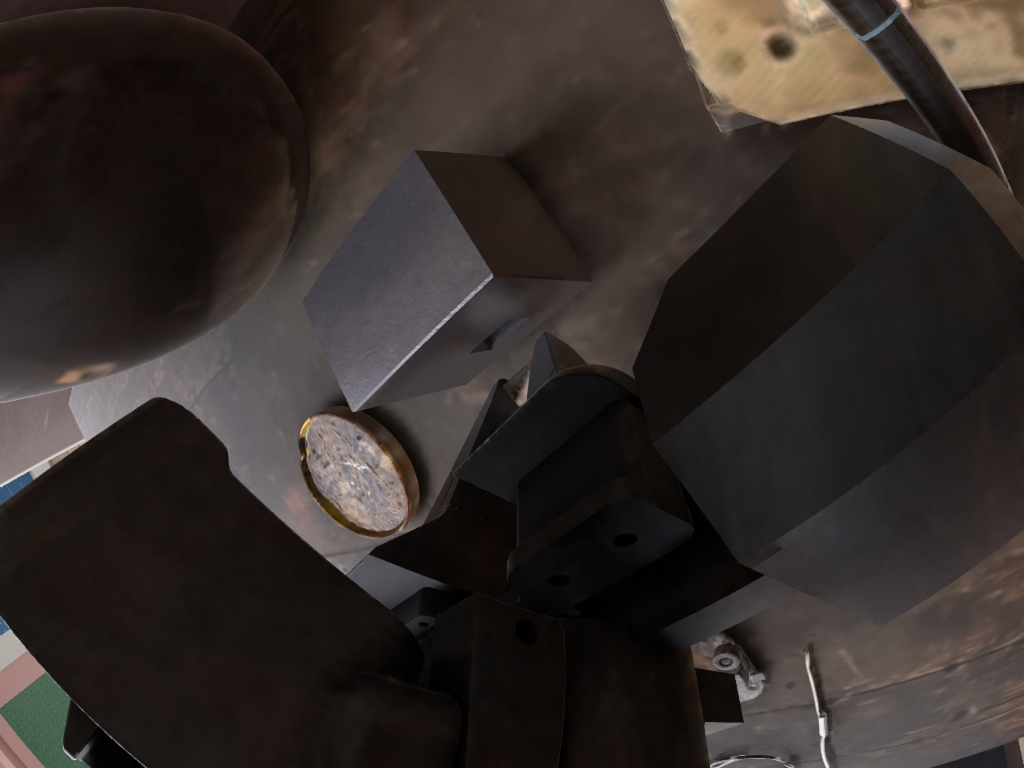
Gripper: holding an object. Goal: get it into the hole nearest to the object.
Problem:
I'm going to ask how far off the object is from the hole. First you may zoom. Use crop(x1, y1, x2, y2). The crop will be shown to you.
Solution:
crop(440, 250, 580, 390)
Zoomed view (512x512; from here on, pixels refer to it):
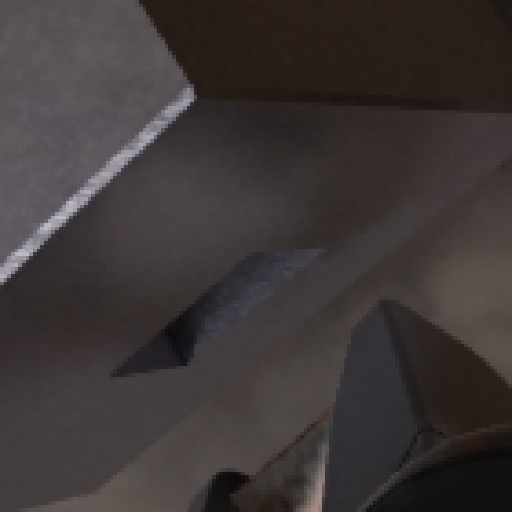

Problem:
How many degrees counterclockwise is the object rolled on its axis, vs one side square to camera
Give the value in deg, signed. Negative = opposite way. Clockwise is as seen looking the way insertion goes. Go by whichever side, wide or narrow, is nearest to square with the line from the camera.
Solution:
20

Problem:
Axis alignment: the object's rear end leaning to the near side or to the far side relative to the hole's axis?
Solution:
Far side

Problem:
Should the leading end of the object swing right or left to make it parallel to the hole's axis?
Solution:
Right

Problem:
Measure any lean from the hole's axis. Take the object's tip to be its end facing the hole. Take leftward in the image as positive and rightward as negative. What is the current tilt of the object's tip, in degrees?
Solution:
8°

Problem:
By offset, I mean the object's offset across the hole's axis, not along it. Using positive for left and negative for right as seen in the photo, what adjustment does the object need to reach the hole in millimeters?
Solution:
+3.4 mm

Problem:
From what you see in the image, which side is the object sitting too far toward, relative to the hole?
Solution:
The right

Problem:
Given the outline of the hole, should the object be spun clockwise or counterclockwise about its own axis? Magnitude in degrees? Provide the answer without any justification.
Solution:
Counterclockwise, 10 degrees

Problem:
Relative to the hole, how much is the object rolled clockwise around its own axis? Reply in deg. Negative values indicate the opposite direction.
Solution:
10

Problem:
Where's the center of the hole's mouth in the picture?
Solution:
[215, 313]

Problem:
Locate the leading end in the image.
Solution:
[328, 421]

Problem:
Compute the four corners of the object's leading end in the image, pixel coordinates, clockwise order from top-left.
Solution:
[227, 498], [385, 358], [426, 347], [276, 478]

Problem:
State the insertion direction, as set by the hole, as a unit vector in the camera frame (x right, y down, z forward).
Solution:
[-0.50, -0.85, 0.18]

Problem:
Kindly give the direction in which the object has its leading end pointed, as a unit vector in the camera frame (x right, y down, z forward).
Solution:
[-0.61, -0.78, 0.12]

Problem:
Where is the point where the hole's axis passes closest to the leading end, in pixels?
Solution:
[295, 447]

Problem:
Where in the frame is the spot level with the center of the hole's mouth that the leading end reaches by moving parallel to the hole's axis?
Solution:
[246, 286]
